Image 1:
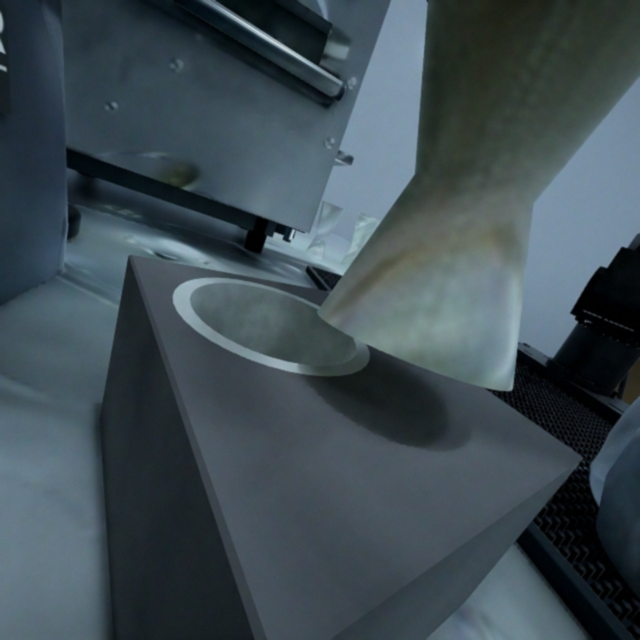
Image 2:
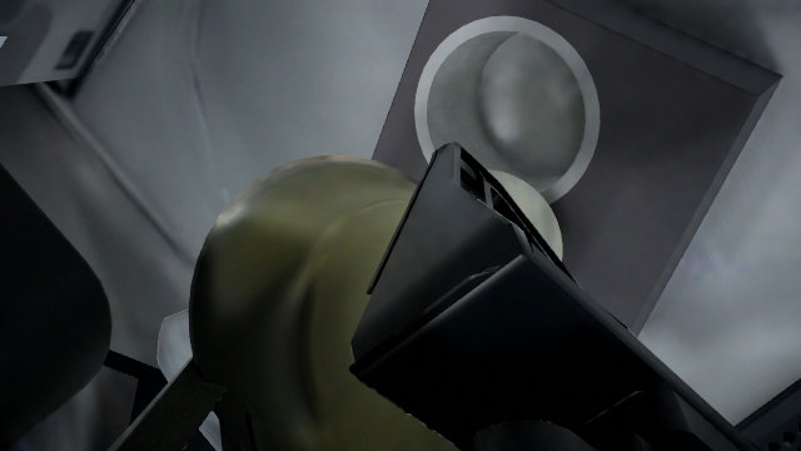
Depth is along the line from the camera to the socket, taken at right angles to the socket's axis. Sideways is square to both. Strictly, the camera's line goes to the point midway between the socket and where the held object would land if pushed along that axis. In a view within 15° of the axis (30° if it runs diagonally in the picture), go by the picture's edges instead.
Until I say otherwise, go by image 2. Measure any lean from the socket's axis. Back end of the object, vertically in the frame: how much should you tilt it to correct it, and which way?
2°, down
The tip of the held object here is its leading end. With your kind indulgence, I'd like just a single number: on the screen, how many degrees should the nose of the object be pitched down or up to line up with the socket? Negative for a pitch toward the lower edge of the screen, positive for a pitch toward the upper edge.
+2°
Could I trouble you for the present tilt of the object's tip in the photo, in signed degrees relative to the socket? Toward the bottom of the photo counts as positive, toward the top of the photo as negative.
+2°
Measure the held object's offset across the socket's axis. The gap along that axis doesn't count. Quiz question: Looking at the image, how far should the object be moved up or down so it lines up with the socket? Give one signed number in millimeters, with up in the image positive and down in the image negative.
+31 mm
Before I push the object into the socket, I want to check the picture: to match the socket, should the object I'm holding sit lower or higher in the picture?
higher
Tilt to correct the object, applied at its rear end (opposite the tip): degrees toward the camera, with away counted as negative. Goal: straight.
-10°
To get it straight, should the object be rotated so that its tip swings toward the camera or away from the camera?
Toward the camera
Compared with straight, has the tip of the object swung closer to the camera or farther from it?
farther
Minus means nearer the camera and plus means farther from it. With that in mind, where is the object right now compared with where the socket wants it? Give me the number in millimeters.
+17 mm
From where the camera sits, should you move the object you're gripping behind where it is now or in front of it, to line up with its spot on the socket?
In front
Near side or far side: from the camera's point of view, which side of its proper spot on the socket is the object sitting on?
Far side
